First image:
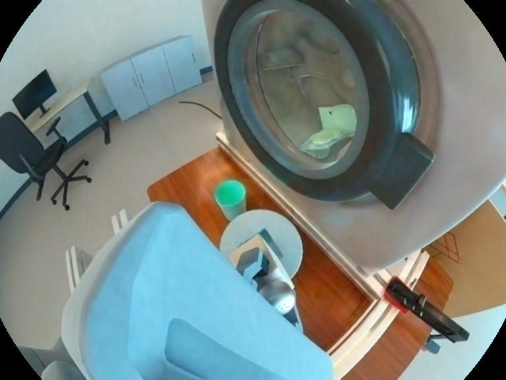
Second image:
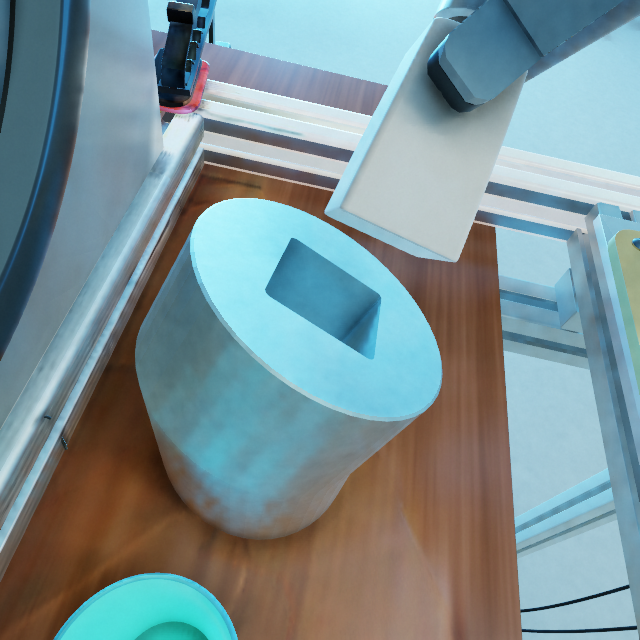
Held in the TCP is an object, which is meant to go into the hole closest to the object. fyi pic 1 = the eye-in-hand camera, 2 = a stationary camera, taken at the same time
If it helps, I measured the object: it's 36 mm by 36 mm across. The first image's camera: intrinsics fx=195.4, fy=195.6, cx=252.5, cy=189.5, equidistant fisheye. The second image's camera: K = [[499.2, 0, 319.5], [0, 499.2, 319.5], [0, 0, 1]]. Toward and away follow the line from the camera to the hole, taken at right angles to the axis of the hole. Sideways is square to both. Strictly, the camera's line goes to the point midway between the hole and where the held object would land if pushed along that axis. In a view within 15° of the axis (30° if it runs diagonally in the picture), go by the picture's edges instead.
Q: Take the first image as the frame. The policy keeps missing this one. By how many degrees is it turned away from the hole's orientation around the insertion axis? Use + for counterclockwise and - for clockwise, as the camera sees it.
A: 2°
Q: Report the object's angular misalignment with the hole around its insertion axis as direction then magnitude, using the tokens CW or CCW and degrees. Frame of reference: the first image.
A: CCW 2
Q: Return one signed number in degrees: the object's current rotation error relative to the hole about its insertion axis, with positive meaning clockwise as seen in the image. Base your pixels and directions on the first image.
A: -2
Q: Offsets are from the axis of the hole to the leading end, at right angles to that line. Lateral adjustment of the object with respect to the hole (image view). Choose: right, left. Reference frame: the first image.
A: Right
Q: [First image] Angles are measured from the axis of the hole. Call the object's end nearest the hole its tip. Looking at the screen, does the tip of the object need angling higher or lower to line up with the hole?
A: Lower
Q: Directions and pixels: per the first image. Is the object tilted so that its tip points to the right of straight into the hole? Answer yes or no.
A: no
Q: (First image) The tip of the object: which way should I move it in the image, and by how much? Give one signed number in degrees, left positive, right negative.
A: -24°
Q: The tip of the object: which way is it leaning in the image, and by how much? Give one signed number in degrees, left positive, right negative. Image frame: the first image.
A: 24°
